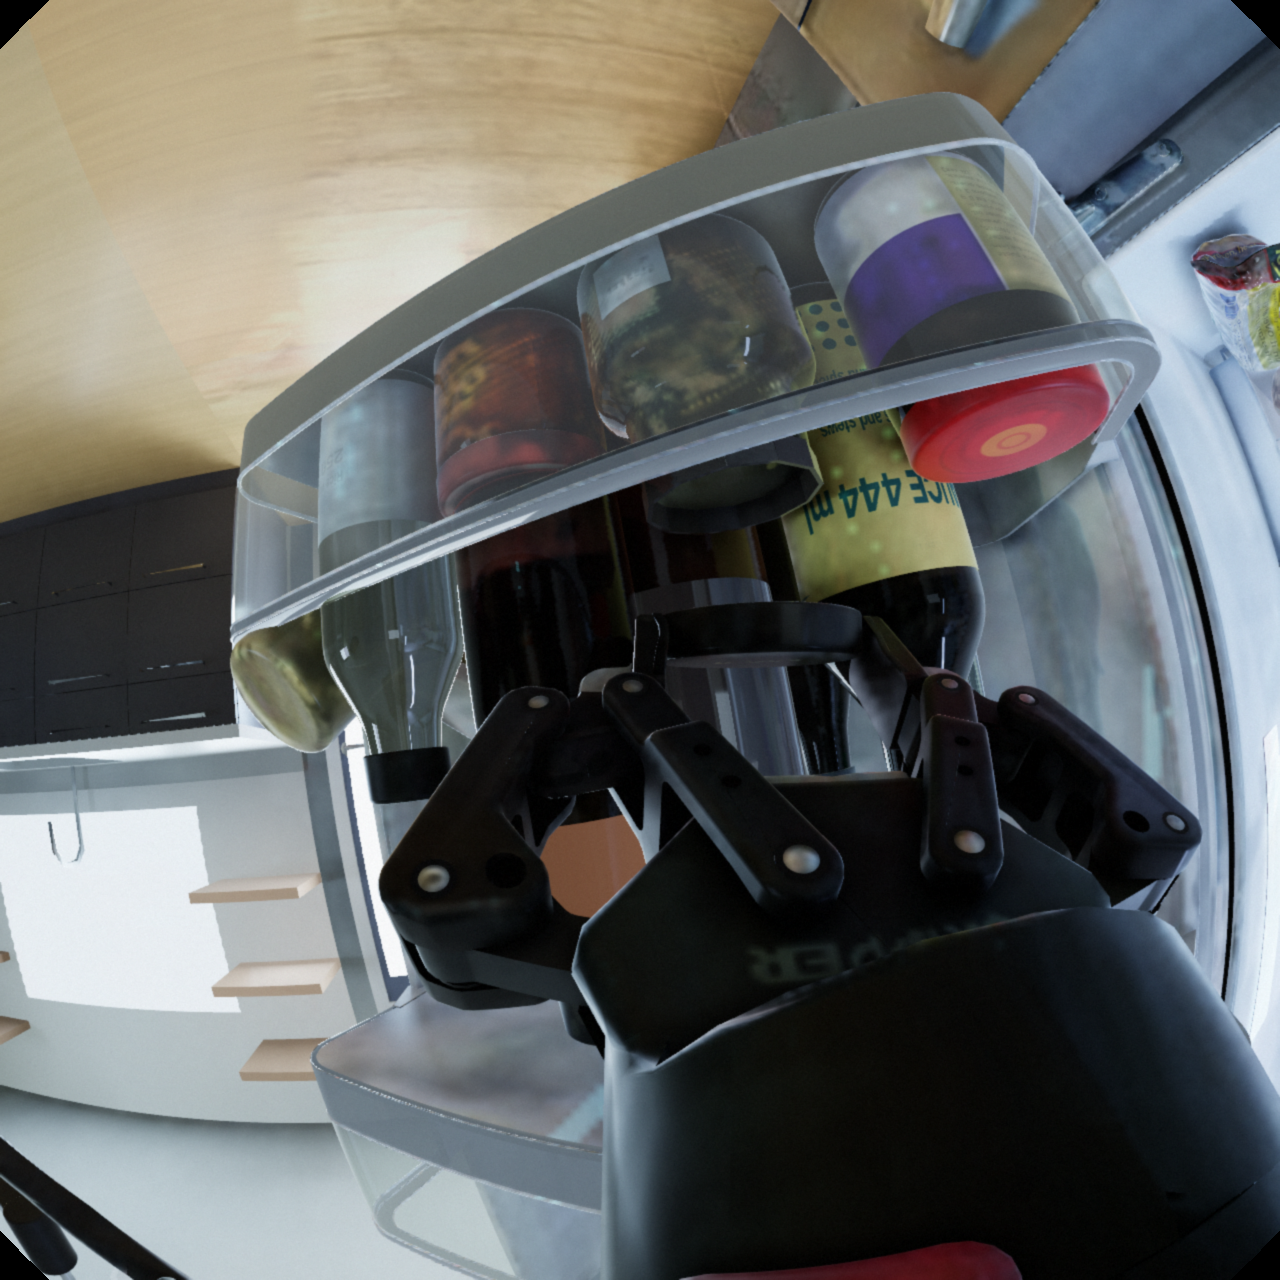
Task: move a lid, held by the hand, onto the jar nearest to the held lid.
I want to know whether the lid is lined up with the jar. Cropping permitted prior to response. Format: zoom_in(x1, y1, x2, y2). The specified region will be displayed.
zoom_in(560, 380, 910, 730)
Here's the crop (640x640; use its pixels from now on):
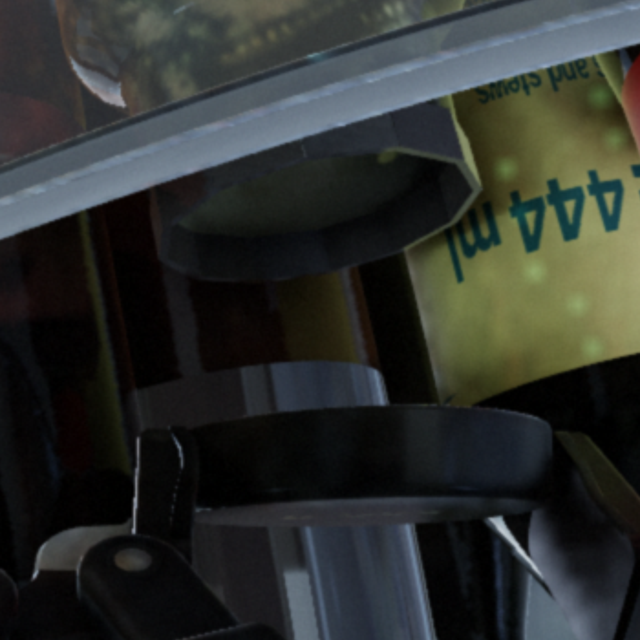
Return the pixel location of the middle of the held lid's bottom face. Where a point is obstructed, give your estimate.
(362, 437)
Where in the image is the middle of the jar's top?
(320, 224)
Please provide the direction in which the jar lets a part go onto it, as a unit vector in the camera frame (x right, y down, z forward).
[-0.16, -0.97, 0.16]
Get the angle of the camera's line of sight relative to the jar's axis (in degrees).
70
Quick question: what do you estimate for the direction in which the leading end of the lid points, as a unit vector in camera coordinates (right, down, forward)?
[-0.01, -0.99, 0.11]
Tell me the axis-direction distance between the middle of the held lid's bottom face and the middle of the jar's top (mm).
33.5
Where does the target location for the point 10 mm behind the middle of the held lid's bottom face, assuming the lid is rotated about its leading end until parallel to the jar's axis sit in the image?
(374, 500)
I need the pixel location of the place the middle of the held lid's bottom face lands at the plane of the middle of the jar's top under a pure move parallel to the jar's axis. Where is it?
(320, 236)
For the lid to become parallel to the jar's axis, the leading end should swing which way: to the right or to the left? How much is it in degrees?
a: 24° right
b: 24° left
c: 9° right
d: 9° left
d
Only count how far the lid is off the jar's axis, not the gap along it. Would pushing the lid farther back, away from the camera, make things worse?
Yes
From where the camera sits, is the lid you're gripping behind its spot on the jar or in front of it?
Behind
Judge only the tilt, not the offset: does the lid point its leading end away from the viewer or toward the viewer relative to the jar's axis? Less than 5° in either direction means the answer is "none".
none
